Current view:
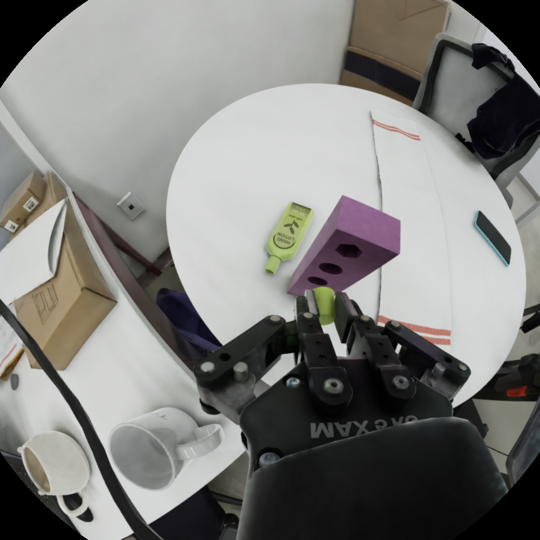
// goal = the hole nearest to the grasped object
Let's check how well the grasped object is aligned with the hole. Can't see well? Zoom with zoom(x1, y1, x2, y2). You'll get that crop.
zoom(270, 230, 380, 340)
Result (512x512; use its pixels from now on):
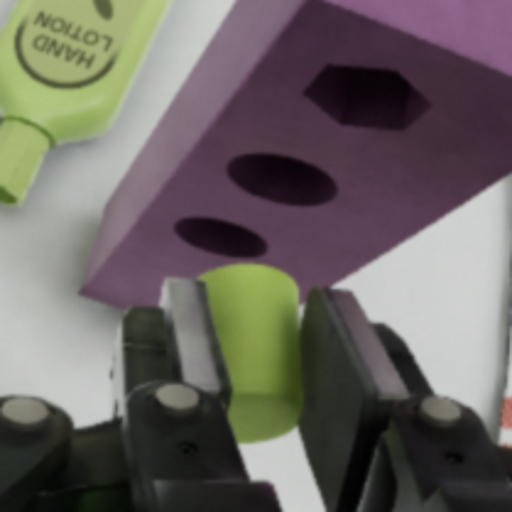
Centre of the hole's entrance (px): [282, 180]
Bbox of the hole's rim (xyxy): [226, 153, 337, 206]
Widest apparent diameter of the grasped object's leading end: 114 px
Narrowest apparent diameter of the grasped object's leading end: 61 px
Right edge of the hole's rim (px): [337, 193]
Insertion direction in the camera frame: [0.30, -0.89, 0.34]
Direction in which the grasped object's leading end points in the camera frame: [0.07, -0.78, 0.62]
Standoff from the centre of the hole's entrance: 24.0 mm
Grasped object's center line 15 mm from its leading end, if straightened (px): [220, 377]
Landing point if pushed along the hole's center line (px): [270, 169]

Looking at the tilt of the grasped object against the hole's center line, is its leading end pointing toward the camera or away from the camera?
Away

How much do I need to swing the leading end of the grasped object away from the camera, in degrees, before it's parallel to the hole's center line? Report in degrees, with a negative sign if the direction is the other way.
-15

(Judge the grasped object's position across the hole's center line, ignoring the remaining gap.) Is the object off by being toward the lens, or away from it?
Toward the lens, 3.5 mm.

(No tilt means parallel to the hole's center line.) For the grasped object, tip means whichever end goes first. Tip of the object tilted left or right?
Left

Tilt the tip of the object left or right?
Right

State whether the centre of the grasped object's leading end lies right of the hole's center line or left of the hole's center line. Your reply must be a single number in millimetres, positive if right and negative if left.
-2.5
